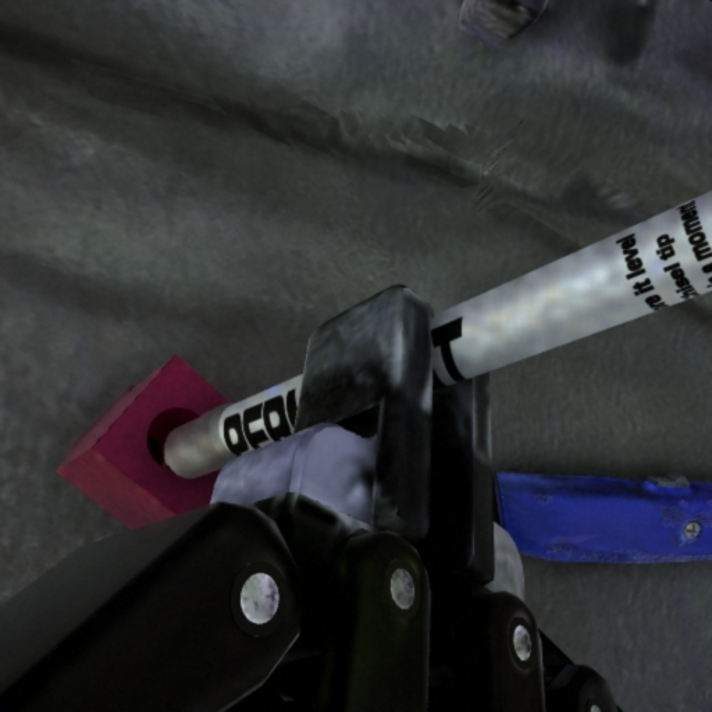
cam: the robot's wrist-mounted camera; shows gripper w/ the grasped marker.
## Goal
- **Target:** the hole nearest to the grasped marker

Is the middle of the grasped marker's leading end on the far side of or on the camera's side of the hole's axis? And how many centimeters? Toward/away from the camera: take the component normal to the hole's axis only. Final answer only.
0.42 cm to the camera's side

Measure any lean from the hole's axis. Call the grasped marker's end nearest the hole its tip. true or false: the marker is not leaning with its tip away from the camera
true

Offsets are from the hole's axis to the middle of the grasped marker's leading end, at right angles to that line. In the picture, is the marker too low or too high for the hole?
It's too low in the picture.

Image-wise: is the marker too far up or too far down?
Too far down

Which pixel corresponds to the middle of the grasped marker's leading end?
(168, 460)

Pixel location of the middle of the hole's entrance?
(178, 438)

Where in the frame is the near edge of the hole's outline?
(149, 451)

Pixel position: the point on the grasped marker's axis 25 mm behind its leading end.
(238, 431)

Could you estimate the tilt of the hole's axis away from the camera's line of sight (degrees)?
20

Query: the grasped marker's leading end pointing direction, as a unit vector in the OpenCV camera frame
[-0.73, 0.32, 0.60]

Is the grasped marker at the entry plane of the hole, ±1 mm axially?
yes

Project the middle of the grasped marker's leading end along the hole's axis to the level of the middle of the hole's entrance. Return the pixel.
(168, 460)
